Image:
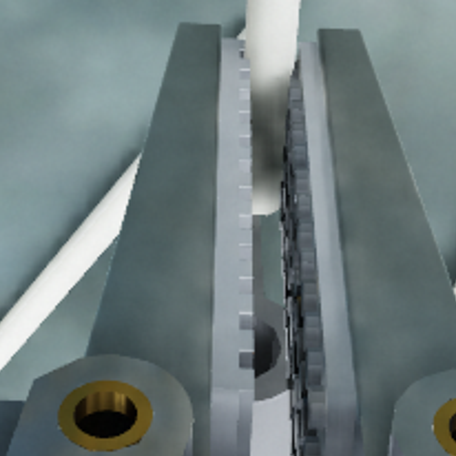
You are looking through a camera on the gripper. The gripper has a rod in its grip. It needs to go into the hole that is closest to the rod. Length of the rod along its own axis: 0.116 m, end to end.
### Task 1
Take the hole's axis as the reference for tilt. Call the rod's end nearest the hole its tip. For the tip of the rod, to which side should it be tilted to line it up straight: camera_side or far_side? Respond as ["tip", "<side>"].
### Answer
["tip", "far_side"]
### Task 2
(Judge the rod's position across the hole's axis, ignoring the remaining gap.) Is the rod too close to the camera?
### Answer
Yes.
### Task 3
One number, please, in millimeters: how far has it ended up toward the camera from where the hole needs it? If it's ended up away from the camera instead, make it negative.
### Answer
+3.2 mm
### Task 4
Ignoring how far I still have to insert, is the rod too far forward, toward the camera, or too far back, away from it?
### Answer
It's too far forward.
